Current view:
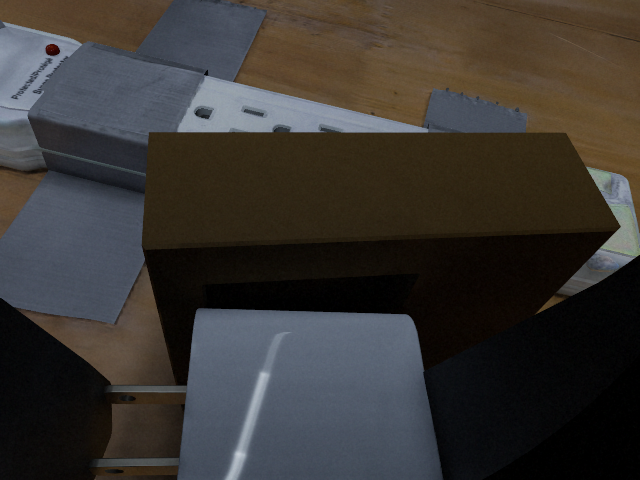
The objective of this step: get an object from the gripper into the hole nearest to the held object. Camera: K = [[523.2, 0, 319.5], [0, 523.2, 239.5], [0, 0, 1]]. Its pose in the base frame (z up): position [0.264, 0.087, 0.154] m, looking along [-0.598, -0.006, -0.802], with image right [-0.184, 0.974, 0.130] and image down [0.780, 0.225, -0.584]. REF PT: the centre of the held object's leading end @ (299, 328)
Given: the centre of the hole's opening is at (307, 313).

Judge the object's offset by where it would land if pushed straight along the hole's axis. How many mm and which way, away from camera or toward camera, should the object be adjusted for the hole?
2 mm toward the camera.
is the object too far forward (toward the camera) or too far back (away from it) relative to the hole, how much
too far back, 2 mm
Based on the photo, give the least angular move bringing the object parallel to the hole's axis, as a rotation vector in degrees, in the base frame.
[0, 1, 6]
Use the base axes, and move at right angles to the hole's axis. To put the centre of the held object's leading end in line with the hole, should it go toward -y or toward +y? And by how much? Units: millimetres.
2 mm +y
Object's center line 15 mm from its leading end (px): (301, 397)
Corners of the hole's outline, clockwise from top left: (201, 284), (420, 273), (387, 335), (207, 348)
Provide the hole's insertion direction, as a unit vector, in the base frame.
[-0.95, -0.32, 0.00]
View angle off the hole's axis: 63°
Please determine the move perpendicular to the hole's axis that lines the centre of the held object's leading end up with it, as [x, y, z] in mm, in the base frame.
[-0.5, 1.6, 2.4]
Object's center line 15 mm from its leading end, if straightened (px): (308, 397)
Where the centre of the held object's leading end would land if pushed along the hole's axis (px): (298, 319)
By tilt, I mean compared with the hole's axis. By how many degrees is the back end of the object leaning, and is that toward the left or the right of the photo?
5°, toward the left.
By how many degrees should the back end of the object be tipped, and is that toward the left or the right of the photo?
5°, toward the right.
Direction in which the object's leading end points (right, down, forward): [-0.05, -0.80, 0.59]
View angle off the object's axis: 63°
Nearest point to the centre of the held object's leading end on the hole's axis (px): (308, 322)
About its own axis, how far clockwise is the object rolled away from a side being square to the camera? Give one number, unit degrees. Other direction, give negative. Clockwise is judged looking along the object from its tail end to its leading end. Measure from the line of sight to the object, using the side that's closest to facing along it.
7
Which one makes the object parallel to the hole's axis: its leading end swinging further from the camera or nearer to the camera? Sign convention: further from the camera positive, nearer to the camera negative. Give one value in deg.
-2
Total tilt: 6°
